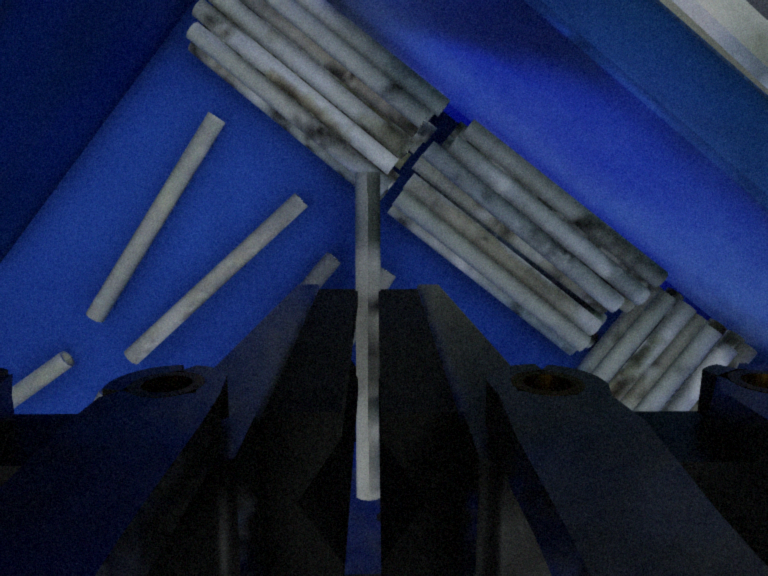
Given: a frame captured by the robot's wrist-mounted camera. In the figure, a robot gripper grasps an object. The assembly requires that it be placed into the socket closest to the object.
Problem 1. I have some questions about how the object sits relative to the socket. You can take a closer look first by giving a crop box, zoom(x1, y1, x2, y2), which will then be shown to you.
zoom(210, 326, 460, 576)
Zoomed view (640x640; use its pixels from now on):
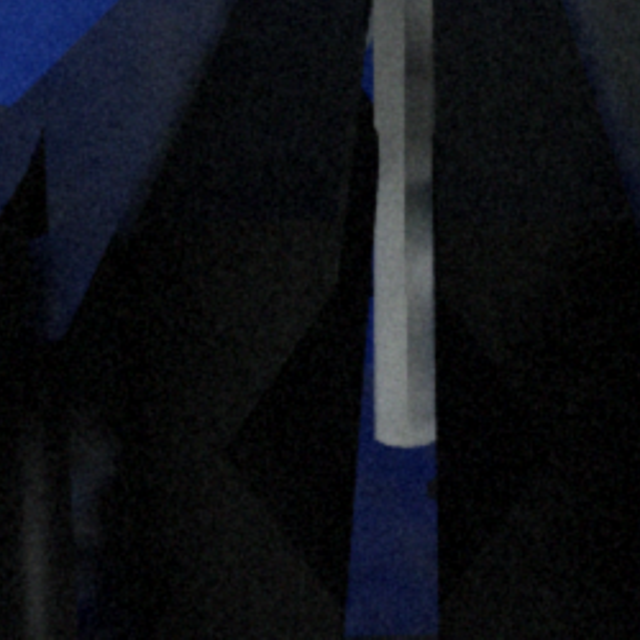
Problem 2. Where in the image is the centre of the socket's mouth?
(471, 487)
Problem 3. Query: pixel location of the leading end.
(407, 435)
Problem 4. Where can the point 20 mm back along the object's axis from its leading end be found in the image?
(405, 171)
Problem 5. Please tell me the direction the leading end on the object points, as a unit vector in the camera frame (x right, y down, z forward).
[0.01, 1.00, 0.03]
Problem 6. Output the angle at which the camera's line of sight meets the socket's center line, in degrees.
65 degrees
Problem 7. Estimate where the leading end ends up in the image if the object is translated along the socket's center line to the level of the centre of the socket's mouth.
(409, 516)
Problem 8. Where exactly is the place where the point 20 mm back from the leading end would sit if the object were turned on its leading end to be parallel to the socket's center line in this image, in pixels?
(398, 175)
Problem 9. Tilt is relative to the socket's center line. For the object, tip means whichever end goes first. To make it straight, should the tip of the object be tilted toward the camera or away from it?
The tip should be tilted 4° away from the camera.
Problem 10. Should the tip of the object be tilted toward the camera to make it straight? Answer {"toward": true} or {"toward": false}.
{"toward": false}
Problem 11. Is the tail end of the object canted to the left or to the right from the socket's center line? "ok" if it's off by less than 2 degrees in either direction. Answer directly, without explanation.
ok
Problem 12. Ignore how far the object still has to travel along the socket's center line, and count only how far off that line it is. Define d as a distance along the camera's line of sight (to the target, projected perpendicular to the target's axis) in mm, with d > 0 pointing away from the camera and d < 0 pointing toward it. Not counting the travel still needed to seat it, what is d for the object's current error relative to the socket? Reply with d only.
-4
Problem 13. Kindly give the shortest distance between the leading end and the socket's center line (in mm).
7 mm
